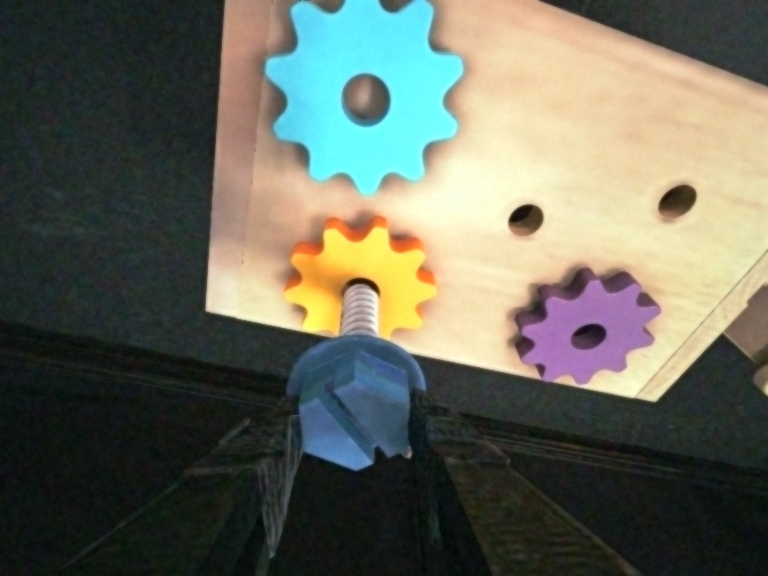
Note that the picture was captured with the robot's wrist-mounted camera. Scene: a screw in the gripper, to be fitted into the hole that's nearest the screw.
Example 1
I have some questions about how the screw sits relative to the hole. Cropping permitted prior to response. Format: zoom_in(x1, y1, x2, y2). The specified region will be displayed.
zoom_in(250, 240, 440, 430)
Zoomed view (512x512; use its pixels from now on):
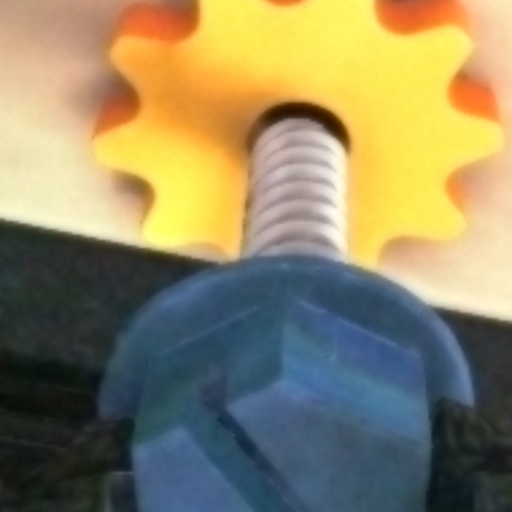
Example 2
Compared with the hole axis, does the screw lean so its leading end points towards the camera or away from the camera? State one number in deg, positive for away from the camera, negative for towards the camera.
5
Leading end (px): [294, 154]
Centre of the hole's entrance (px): [298, 145]
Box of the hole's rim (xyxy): [247, 102, 349, 186]
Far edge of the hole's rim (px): [296, 186]
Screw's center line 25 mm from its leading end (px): [288, 268]
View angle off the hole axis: 35 degrees
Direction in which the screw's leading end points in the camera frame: [-0.03, -0.48, 0.88]
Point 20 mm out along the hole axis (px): [294, 244]
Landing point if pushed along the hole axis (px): [294, 144]
